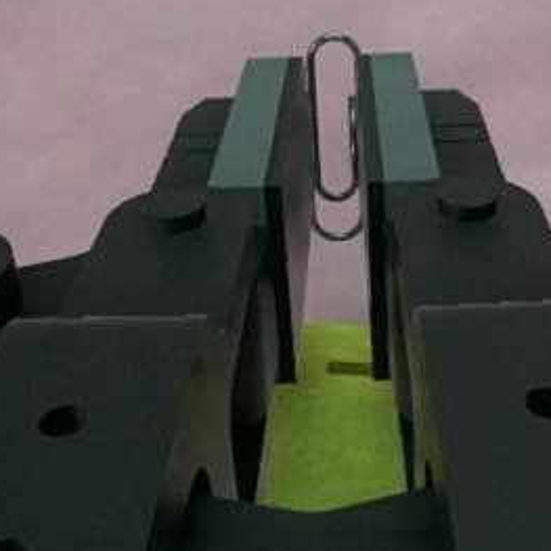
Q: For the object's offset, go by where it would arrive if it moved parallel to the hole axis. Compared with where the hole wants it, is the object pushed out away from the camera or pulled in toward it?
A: Pushed out
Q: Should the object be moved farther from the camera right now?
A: No
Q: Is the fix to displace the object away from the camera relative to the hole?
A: No
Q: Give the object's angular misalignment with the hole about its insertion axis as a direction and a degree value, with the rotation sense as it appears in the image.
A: anticlockwise 9 deg
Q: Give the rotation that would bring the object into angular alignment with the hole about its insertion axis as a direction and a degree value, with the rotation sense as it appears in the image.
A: clockwise 9 deg
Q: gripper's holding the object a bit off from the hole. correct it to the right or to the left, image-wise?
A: to the right
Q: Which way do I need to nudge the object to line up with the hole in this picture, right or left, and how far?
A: Right, 2.3 mm
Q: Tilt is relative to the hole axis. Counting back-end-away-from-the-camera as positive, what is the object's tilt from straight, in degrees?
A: 3 degrees
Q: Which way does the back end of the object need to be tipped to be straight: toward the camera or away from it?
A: The back end needs to be tipped toward the camera.
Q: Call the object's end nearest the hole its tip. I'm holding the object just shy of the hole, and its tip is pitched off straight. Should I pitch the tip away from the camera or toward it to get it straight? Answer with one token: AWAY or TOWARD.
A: AWAY
